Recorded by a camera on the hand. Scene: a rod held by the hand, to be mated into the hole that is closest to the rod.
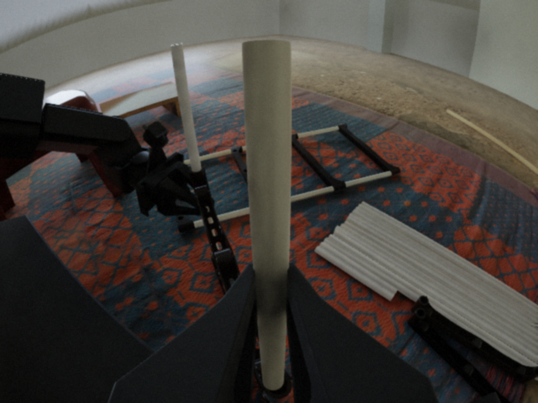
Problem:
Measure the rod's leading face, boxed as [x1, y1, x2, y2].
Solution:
[262, 372, 283, 390]

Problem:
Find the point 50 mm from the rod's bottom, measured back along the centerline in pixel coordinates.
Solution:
[272, 341]

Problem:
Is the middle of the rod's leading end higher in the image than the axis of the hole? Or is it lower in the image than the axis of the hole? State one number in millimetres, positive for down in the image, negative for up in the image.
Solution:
-0.5

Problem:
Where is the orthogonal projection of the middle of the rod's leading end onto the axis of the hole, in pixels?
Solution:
[278, 381]

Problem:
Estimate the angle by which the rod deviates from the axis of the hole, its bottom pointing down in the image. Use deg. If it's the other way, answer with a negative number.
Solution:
13

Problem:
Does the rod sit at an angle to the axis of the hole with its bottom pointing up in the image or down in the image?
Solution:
Down

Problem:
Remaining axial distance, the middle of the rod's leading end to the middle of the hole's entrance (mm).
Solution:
Unclear when looking along the axis: about 8 to 28 mm. A look from the side would help.

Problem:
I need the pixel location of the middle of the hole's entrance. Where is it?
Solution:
[278, 385]

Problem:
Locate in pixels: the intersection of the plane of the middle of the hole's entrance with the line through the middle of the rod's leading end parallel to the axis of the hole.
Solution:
[273, 384]

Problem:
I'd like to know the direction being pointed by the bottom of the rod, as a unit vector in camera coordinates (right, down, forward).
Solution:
[0.02, 0.89, 0.45]

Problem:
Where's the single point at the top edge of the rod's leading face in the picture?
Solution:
[273, 372]

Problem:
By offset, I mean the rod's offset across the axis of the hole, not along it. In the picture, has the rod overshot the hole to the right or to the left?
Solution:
It has overshot to the left.

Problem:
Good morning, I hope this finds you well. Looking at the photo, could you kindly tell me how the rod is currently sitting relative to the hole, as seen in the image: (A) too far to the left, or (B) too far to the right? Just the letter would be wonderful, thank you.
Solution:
A

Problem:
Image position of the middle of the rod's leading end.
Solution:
[273, 381]

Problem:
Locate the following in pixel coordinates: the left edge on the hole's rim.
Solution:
[267, 385]

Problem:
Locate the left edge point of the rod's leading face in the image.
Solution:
[262, 381]

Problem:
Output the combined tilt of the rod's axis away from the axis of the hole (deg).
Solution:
13 degrees
